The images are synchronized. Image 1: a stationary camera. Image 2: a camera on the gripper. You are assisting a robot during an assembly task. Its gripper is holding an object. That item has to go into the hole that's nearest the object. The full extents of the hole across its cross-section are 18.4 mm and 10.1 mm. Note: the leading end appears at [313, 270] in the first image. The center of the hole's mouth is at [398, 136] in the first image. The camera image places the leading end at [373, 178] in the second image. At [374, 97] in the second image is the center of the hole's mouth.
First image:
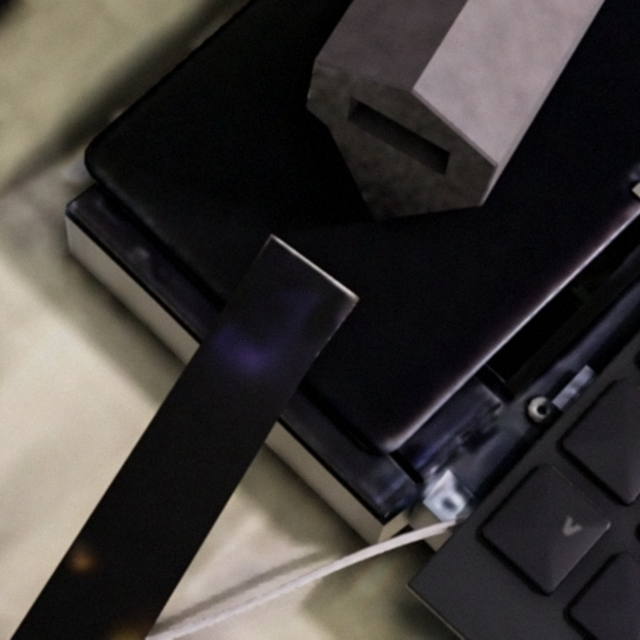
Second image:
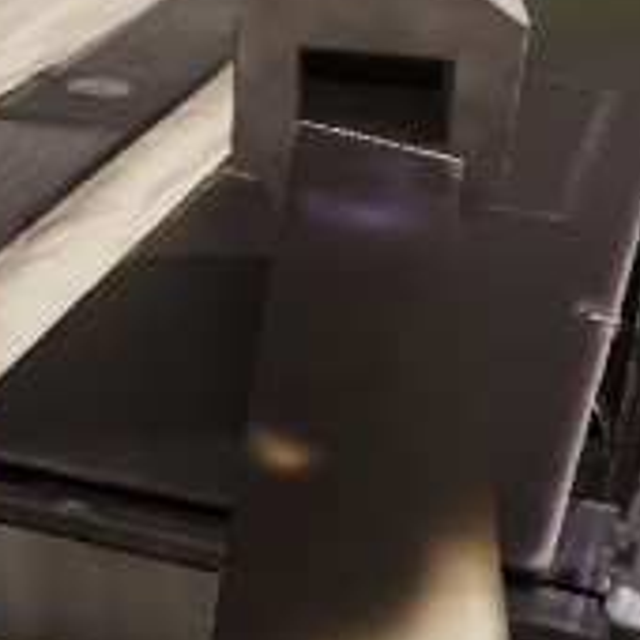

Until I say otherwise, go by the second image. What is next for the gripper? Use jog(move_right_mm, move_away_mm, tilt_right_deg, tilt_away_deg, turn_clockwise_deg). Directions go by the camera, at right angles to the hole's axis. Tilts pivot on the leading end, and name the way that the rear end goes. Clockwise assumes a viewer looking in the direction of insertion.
jog(0.2, 0.3, 1, -1, -8)
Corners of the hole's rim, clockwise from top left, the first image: [350, 95], [452, 153], [444, 176], [345, 119]
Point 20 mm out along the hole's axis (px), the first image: [334, 239]
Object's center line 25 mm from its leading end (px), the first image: [227, 406]
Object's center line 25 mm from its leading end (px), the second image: [369, 296]
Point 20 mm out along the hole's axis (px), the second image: [374, 159]
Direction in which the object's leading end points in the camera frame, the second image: [0.05, -0.57, 0.82]
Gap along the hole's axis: 26.1 mm
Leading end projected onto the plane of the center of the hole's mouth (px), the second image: [373, 94]
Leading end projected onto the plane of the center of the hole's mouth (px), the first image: [397, 135]
